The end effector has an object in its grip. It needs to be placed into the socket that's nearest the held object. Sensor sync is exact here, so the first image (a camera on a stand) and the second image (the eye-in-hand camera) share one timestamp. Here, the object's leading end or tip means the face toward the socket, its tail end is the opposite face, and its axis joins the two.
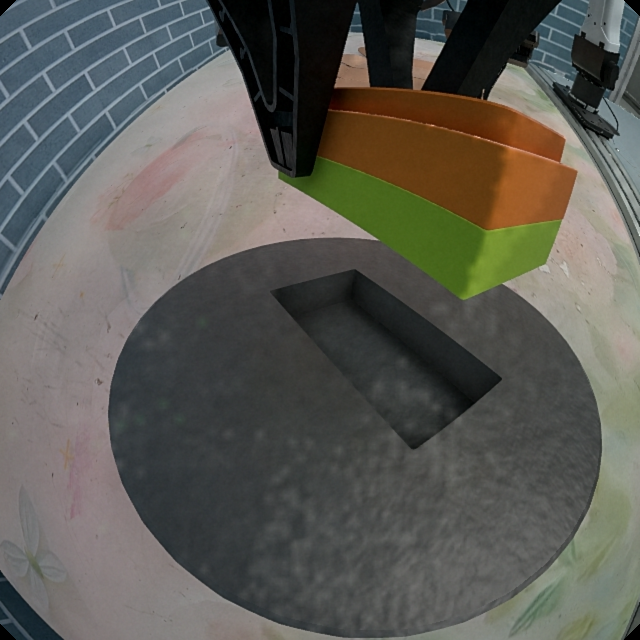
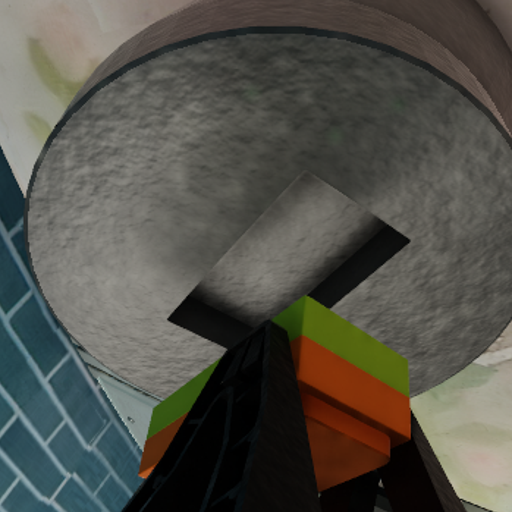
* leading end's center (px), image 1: (395,206)
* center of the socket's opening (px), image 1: (376,330)
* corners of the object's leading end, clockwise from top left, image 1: (277,178), (366,171), (546,264), (462,301)
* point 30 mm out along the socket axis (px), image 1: (393,230)
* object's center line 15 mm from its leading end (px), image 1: (404,140)
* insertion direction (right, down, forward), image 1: [-0.04, 0.80, 0.59]
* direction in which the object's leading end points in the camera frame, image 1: [-0.04, 0.76, 0.65]
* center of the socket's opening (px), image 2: (279,282)
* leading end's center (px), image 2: (268,387)
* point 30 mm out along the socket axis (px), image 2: (276,367)
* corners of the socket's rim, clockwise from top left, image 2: (304,168), (411,240), (262,365), (165,319)
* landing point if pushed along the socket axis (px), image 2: (273,282)
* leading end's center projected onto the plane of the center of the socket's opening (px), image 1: (374,334)

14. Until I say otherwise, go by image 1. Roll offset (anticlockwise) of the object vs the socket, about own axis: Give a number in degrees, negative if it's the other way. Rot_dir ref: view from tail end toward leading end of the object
-2

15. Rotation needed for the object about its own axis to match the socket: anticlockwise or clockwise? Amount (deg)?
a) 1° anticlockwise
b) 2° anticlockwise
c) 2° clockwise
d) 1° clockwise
b

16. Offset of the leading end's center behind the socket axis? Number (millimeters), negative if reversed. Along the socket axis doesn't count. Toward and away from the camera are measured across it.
-2

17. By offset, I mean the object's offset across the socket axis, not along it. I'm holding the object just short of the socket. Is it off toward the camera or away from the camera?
It's off toward the camera.

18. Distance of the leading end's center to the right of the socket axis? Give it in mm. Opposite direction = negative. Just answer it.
0

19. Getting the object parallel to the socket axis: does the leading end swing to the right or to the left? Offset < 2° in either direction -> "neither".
neither

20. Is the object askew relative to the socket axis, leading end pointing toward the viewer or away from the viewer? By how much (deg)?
4° away
